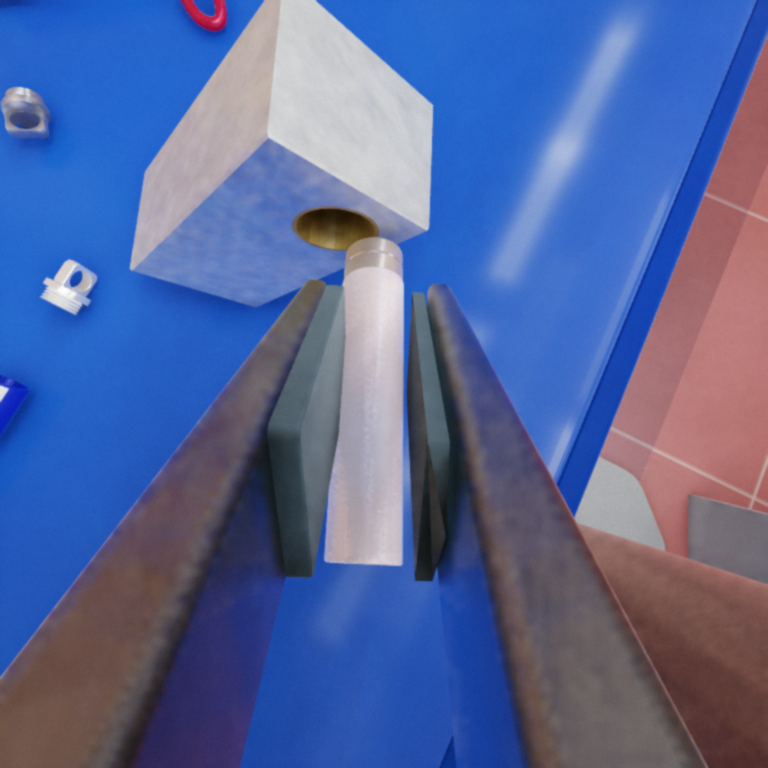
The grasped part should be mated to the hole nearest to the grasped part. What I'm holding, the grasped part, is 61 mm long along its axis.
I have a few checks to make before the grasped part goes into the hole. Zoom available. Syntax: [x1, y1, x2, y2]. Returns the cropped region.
[140, 130, 490, 480]
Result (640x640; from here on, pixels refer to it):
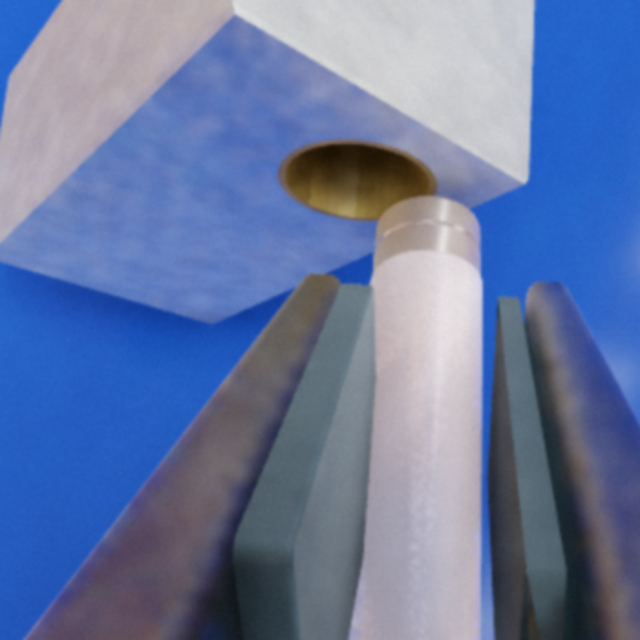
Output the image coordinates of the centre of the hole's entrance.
(357, 184)
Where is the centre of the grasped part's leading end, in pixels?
(428, 221)
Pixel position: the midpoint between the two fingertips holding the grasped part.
(432, 387)
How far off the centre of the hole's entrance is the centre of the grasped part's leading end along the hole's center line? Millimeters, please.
3 mm
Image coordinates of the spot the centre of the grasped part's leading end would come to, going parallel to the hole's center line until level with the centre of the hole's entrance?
(430, 200)
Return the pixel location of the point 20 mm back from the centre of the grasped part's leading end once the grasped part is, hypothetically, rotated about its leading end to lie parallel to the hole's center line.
(419, 388)
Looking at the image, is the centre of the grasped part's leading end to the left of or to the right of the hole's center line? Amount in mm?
Right, 8 mm
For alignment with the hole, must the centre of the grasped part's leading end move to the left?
Yes
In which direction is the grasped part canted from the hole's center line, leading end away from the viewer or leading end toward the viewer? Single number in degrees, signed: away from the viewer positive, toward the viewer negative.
13
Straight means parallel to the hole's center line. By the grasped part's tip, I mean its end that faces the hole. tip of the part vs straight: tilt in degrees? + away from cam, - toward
+13°
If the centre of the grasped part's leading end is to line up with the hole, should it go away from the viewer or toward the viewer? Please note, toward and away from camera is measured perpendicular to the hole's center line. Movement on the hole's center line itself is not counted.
Toward
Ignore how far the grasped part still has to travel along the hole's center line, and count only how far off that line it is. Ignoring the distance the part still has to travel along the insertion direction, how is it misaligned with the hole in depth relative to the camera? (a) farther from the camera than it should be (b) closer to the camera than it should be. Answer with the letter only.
a
